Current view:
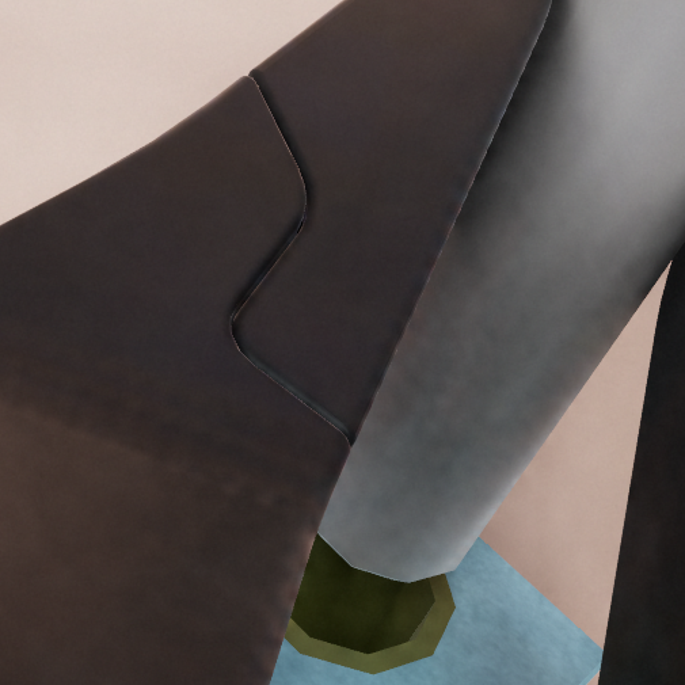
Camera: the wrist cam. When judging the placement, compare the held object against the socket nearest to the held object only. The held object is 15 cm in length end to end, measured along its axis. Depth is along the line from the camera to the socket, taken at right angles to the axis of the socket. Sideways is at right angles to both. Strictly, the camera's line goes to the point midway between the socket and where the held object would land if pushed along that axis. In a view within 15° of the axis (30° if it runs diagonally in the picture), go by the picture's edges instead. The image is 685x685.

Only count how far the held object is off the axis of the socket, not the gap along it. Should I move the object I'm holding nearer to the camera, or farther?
I should move it nearer.
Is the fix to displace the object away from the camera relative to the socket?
No
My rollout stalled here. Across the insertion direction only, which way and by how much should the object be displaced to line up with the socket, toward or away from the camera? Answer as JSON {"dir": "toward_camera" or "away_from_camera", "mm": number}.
{"dir": "toward_camera", "mm": 2.8}
